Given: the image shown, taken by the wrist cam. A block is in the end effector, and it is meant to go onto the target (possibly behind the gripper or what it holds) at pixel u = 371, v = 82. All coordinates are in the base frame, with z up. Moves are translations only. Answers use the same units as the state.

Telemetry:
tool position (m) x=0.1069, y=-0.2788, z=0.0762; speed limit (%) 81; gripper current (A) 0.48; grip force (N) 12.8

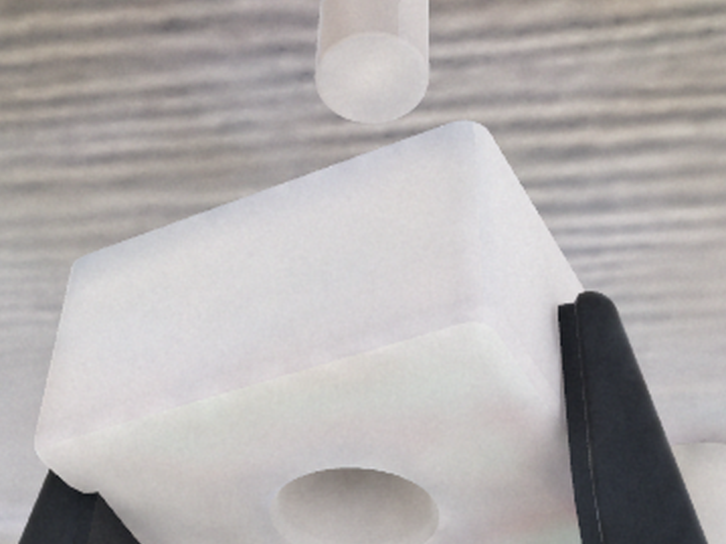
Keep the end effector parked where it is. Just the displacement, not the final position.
x=0.0000, y=0.0000, z=0.0000
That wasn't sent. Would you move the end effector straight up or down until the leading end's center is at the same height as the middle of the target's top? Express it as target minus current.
x=0.0000, y=0.0000, z=-0.0198
